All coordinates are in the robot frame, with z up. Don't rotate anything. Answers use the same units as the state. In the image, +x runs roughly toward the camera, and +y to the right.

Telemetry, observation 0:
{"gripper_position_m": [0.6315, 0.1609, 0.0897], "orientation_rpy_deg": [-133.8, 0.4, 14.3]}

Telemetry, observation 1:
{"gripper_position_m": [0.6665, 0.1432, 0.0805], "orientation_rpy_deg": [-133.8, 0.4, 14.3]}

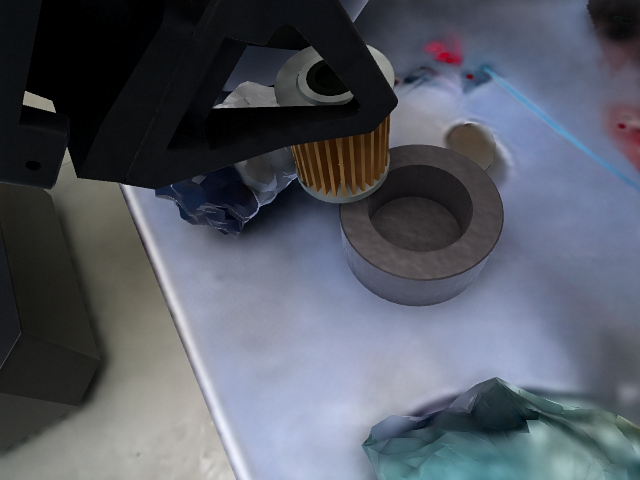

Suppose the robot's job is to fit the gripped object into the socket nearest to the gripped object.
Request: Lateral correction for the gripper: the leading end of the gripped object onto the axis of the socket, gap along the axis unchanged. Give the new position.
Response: [0.6921, 0.1741, 0.0805]
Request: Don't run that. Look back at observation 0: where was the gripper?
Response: [0.6315, 0.1609, 0.0897]
